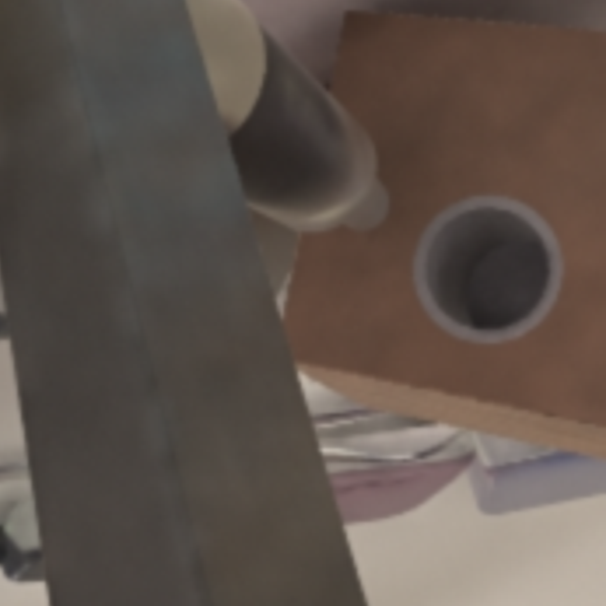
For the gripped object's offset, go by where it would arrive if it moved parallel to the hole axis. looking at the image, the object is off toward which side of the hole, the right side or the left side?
the left side
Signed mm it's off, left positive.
7 mm
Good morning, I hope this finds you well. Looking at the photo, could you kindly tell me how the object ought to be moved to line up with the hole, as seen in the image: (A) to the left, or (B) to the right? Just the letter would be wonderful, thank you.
B
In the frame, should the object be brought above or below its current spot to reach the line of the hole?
Below
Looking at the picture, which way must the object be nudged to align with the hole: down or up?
Down
